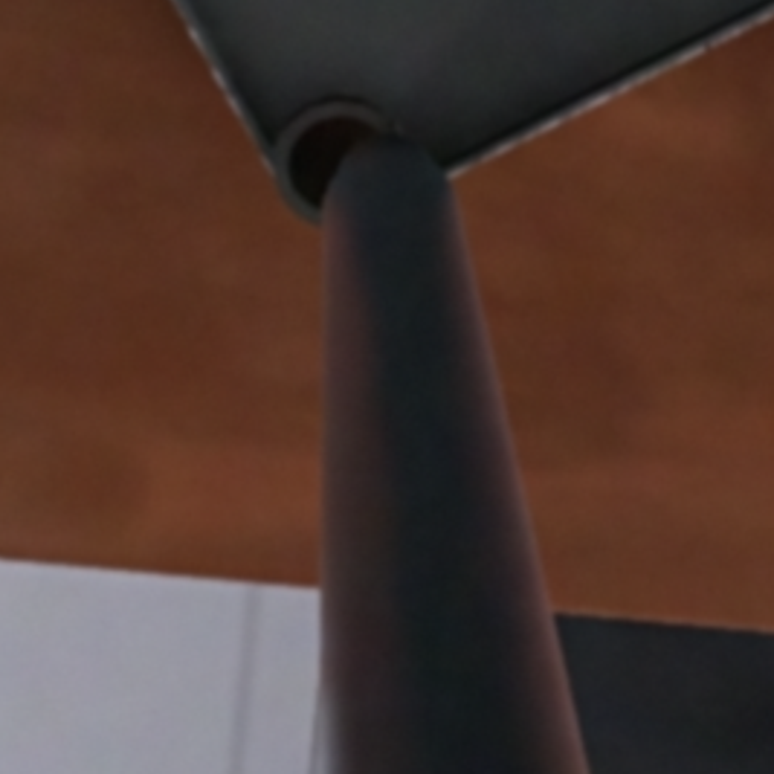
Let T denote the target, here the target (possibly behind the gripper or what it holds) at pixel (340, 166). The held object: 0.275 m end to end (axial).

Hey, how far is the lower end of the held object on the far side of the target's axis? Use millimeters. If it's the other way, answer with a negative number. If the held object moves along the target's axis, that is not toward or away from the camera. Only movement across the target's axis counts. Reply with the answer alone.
2.4
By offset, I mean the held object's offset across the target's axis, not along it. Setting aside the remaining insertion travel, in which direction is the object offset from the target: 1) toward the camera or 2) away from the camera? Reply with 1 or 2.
2
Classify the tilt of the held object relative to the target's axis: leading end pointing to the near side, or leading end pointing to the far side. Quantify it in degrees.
Far side, 8°
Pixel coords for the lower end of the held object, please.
[387, 184]
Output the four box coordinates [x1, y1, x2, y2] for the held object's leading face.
[336, 134, 438, 234]
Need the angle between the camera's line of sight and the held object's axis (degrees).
11°
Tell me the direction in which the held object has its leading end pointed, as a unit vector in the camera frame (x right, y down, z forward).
[-0.05, -0.24, 0.97]
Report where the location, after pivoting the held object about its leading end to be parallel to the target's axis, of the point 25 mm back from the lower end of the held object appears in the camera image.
[397, 256]
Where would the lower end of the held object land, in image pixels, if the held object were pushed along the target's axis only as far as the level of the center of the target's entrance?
[386, 179]
